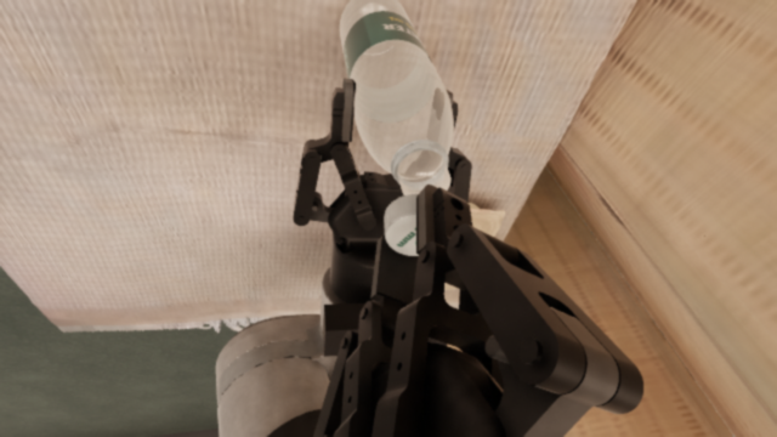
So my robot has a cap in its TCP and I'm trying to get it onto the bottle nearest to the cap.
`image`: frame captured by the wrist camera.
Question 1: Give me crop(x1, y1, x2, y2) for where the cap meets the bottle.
crop(340, 90, 480, 230)
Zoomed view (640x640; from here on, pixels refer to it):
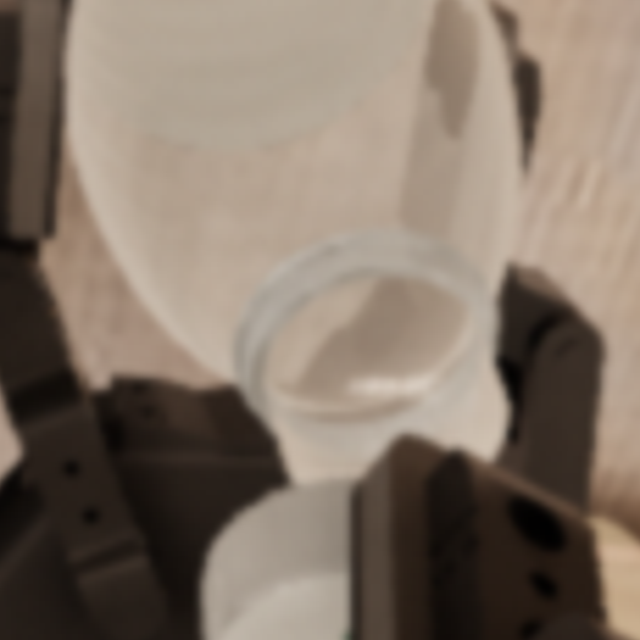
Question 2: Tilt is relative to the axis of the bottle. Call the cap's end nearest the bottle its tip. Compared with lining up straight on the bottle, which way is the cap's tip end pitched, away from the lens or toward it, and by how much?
Away from the lens, 3°
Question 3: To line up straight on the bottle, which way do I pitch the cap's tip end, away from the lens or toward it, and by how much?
Toward the lens, 3°
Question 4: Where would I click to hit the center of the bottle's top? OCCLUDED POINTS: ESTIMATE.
[396, 434]
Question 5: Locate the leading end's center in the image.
[348, 582]
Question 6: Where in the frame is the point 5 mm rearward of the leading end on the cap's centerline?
[350, 616]
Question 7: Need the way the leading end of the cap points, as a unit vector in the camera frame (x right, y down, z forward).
[0.01, -0.72, 0.70]
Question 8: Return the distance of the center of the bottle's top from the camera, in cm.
19.6 cm
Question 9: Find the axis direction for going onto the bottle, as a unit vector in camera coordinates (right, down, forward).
[-0.14, -0.72, 0.68]
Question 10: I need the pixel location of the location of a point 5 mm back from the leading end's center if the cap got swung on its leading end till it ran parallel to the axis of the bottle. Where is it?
[357, 616]
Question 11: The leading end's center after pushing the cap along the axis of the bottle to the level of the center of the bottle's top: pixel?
[316, 462]
